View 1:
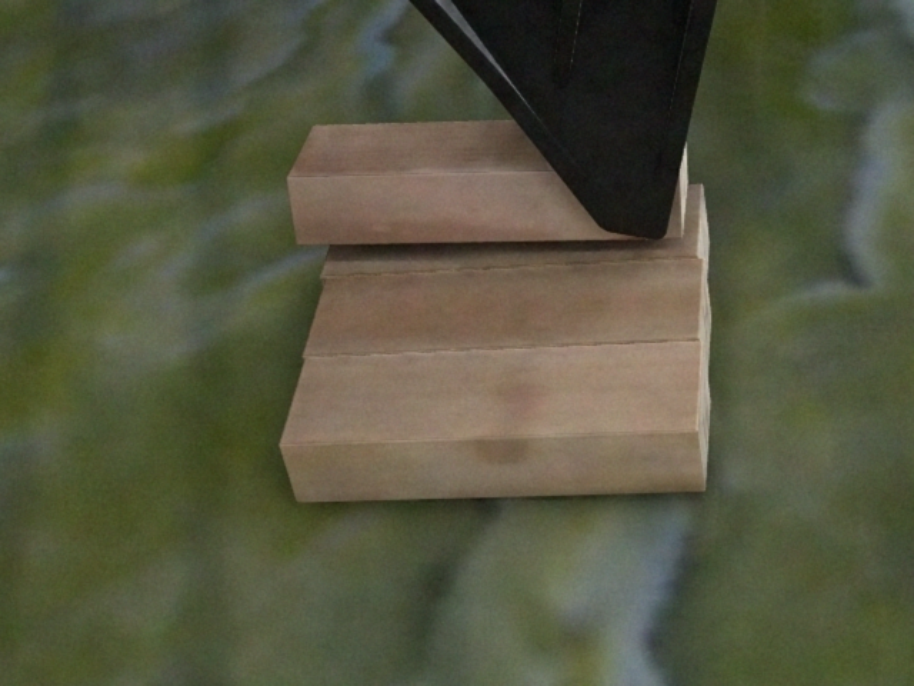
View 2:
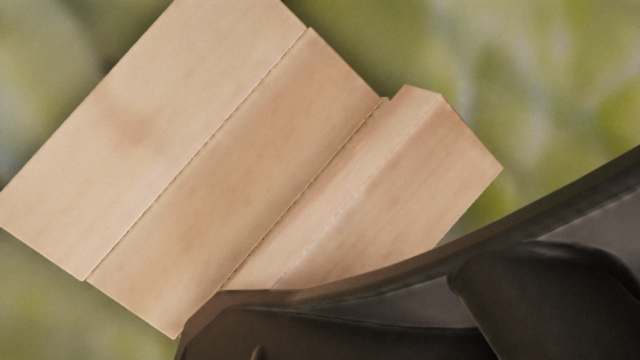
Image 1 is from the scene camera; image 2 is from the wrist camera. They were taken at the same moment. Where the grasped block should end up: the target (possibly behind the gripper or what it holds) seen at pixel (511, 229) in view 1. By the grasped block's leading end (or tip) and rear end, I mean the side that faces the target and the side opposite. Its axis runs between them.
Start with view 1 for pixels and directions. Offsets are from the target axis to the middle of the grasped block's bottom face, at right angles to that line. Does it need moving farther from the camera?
Yes.
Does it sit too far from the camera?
No.
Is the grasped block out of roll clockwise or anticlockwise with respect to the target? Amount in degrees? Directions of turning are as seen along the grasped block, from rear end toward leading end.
0.8° anticlockwise
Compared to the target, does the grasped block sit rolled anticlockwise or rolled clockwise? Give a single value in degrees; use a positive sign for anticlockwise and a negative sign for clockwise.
0.8
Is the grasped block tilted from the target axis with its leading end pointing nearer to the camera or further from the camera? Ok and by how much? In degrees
8.5° nearer
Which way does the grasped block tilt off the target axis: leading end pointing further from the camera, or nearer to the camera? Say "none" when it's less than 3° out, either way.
Nearer
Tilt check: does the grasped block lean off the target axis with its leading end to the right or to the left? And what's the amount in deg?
5.1° left
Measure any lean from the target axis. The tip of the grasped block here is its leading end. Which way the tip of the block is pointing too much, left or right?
It points too much to the left.
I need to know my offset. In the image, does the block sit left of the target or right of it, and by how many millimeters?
Left of it, 2.9 mm
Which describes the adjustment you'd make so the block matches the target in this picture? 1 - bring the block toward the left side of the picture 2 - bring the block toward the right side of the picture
2
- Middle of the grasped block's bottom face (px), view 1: (494, 214)
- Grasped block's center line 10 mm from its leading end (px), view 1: (489, 167)
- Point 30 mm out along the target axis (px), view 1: (487, 101)
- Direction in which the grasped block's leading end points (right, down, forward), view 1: [0.09, 0.86, 0.50]
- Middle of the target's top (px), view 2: (320, 245)
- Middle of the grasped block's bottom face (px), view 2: (329, 239)
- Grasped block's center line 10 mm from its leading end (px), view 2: (345, 258)
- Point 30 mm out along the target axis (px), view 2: (361, 292)
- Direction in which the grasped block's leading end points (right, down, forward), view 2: [-0.33, -0.30, 0.89]
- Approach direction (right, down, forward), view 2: [-0.25, -0.16, 0.95]
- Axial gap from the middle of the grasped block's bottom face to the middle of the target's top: 5.1 mm
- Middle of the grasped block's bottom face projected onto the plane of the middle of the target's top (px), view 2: (323, 233)
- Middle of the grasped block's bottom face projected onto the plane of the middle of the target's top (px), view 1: (498, 234)
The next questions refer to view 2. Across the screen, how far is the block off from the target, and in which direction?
0.7 mm to the right
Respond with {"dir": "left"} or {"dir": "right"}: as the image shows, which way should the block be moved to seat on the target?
{"dir": "left"}
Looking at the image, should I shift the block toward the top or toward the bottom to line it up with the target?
Shift it toward the bottom of the image.
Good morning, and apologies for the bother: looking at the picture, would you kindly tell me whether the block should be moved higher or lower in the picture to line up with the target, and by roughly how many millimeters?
Lower, by 3.0 mm
